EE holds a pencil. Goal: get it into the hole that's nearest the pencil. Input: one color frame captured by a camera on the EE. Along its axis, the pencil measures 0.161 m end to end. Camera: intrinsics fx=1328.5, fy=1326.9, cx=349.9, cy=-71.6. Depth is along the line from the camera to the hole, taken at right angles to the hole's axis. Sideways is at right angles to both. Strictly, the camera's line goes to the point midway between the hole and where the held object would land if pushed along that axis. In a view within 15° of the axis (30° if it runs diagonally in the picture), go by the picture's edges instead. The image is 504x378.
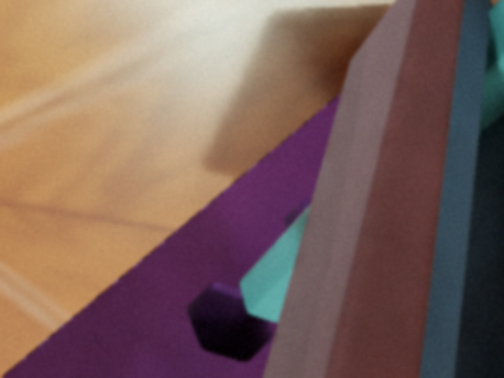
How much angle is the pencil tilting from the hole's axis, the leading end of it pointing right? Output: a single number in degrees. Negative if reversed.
-7

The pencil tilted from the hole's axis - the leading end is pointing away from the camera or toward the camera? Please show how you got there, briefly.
Leading end at [267, 292]
50 mm back along its center line: [405, 153]
If it were straight, that would be at [398, 63]
The difference has a component of 65.1 px toward the camera
At about 5.92 px/mm, that's 65.1 / 5.92 = 11.0 mm
Its back end leans asin(11.0 / 50) = 13° that way, so its leading end points away from the camera
Answer: away

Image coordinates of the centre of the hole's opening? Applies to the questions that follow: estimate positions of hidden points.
[230, 321]

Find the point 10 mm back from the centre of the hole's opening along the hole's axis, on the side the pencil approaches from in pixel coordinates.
[250, 284]

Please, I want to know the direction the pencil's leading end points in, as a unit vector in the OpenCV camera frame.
[-0.36, 0.53, 0.77]

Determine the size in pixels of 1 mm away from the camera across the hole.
5.8

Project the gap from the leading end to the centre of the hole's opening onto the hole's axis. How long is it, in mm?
10.8 mm

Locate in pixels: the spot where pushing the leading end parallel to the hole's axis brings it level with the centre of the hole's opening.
[244, 333]

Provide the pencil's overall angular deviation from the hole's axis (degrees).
14°
